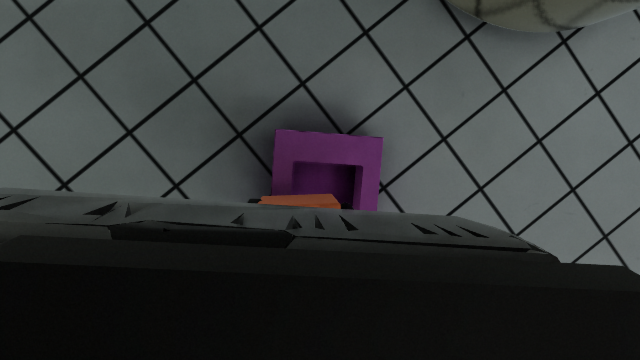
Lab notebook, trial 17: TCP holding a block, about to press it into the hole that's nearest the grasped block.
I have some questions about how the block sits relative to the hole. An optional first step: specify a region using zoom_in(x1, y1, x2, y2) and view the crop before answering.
zoom_in(150, 90, 410, 350)
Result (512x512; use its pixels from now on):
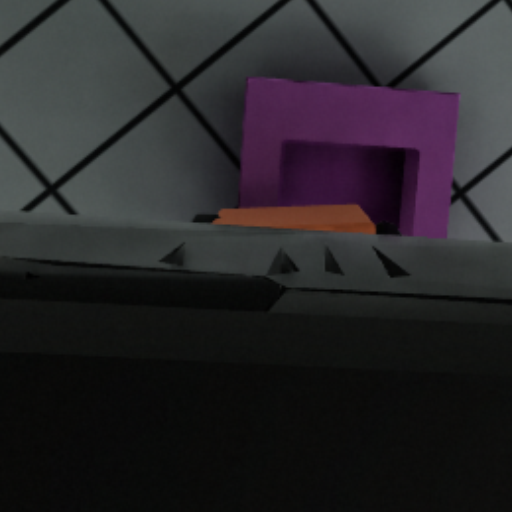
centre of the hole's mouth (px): [346, 211]
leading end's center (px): [291, 273]
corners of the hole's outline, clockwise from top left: [281, 139], [420, 149], [408, 281], [272, 273]
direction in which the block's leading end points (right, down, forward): [-0.07, -0.09, 0.99]
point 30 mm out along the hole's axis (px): [360, 232]

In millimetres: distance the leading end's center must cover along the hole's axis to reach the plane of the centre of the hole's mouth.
Unclear from nearly end-on: about 3 to 24 mm. A side view would settle it.
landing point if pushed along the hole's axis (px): [290, 264]

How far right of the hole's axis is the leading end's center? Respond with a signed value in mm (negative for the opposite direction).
-15

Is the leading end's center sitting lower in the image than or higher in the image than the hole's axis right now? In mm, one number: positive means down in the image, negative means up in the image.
14

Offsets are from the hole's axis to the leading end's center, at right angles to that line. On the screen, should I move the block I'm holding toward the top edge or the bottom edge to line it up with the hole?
top

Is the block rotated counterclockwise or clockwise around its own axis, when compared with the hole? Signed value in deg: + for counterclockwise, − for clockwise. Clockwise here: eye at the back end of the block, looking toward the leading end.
6

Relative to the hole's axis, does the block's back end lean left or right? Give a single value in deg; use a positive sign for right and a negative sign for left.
-1
